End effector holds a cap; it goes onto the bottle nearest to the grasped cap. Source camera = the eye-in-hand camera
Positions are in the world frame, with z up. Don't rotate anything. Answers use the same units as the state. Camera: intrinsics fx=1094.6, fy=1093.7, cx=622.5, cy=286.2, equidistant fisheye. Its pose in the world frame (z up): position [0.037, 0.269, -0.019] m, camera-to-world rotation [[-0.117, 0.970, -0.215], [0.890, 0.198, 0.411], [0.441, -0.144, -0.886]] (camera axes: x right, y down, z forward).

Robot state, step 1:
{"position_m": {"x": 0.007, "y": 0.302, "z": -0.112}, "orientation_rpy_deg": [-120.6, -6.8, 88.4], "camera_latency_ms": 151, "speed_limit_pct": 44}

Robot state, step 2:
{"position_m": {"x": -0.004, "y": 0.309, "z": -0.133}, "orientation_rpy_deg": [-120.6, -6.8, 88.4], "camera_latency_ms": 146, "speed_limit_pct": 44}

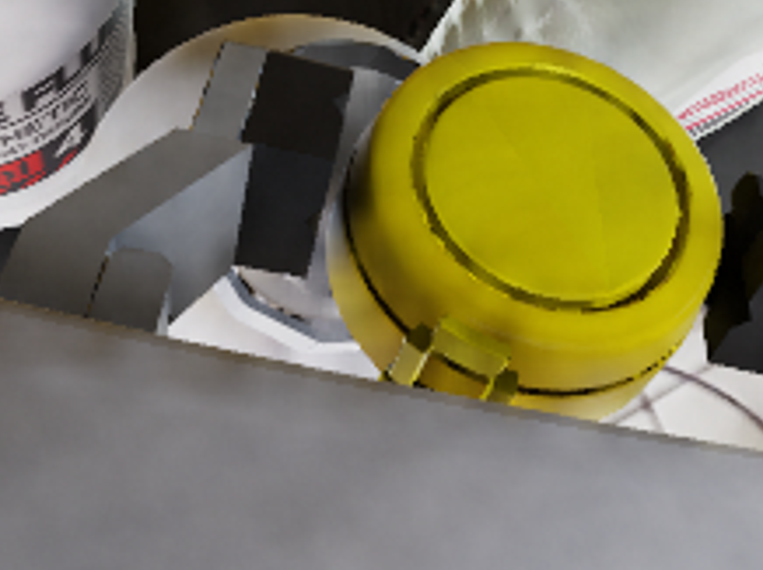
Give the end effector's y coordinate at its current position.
0.309
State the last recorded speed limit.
44%
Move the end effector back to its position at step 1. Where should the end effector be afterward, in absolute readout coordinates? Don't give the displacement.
{"x": 0.007, "y": 0.302, "z": -0.112}
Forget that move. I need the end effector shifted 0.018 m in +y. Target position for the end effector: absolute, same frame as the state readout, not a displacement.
{"x": -0.004, "y": 0.327, "z": -0.133}
